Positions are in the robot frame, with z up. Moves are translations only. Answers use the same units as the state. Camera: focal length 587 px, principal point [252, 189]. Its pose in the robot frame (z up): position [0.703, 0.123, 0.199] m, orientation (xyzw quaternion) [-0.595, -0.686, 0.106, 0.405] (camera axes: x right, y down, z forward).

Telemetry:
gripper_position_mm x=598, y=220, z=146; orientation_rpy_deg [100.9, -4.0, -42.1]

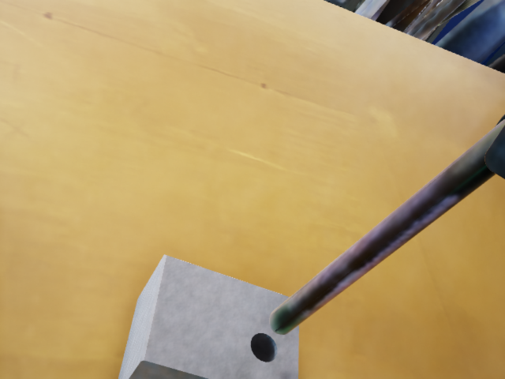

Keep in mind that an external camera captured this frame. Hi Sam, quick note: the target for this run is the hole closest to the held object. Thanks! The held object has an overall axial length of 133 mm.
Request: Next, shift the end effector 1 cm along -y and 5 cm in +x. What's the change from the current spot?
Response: x=50, y=-10, z=0
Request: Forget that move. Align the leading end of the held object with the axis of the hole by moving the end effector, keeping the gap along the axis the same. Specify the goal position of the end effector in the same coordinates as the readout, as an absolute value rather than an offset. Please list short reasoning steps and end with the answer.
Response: Now at x=598, y=220, z=146
Move by x=4, y=0, z=0
x: 598 + 4 = 602
y: 220 + 0 = 220
z: 146 + 0 = 146
Answer: x=602, y=220, z=146
